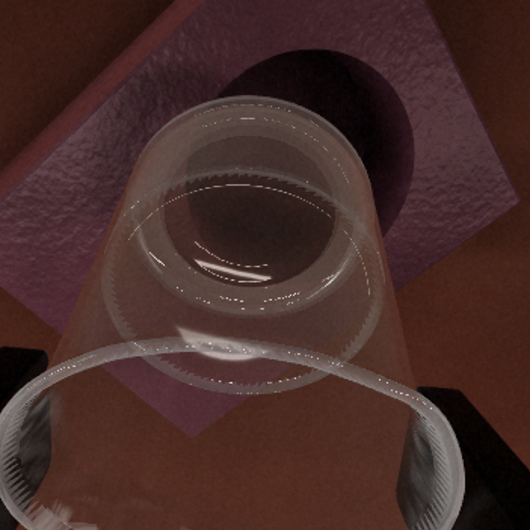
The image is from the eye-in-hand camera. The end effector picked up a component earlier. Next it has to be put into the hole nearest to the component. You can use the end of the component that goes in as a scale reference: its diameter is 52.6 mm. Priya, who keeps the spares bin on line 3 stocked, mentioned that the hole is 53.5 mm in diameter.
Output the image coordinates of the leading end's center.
(249, 214)

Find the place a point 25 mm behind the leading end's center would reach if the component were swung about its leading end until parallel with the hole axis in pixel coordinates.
(273, 263)

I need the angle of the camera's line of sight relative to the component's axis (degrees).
31°

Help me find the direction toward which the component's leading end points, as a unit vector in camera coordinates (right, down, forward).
[0.07, -0.69, 0.72]

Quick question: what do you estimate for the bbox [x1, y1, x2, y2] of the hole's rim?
[186, 50, 414, 284]

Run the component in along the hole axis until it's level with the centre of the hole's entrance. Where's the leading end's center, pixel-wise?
(242, 202)

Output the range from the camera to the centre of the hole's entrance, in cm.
13.5 cm

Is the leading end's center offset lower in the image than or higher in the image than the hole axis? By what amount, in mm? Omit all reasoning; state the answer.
lower, 4.6 mm

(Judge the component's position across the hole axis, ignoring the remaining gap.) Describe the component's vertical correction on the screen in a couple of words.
Move it up

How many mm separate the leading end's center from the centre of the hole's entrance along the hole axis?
8.0 mm

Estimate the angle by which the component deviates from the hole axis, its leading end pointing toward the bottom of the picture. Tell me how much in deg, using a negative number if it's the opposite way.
-10

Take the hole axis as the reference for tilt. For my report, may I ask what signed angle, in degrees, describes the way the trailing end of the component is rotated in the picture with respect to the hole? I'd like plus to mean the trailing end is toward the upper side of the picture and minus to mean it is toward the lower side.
-10°

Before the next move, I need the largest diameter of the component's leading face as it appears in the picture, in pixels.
239 px

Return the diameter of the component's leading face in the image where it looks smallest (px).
211 px

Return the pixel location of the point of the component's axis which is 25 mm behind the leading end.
(242, 284)

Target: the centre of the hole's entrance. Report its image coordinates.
(302, 180)

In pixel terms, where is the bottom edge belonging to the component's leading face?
(248, 306)

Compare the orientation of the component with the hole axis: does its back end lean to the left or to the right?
left

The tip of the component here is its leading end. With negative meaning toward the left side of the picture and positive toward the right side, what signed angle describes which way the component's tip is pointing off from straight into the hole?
+13°
